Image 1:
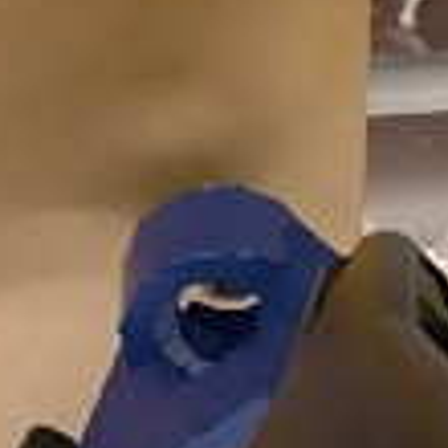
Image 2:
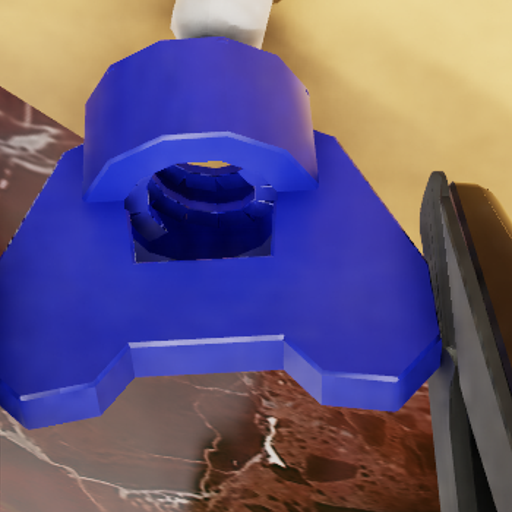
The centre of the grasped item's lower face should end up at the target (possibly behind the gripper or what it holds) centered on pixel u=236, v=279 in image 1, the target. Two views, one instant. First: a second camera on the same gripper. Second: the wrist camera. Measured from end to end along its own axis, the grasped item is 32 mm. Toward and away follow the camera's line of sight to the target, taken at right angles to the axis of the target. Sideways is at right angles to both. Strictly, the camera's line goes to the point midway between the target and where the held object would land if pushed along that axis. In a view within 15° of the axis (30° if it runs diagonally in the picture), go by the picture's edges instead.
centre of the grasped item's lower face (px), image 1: (220, 264)
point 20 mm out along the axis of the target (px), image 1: (273, 368)
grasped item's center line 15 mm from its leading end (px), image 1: (223, 353)
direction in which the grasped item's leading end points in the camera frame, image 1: [-0.01, -0.51, 0.86]
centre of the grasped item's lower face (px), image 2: (198, 113)
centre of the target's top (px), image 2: (210, 53)
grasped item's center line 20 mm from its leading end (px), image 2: (204, 284)
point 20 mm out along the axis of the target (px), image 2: (164, 222)
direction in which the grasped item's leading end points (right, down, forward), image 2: [-0.01, -0.72, 0.70]
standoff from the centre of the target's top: 4 mm
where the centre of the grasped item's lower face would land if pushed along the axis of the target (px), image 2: (205, 84)
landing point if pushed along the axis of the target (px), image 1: (215, 250)
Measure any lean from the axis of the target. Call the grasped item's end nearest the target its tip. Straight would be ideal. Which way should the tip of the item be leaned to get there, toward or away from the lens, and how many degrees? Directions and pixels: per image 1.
Away from the lens, 7°
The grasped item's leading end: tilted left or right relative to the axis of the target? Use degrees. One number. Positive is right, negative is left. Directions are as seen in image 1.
12
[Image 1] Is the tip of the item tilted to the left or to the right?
The tip is tilted to the right.
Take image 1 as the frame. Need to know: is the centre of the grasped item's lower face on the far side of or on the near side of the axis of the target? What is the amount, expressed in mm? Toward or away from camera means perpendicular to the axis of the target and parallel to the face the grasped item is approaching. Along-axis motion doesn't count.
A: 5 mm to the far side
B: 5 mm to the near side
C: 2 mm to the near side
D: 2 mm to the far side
B
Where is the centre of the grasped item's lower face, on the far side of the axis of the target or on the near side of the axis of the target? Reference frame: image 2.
far side
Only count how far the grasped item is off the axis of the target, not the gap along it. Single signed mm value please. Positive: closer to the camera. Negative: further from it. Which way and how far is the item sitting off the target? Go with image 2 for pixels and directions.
-5
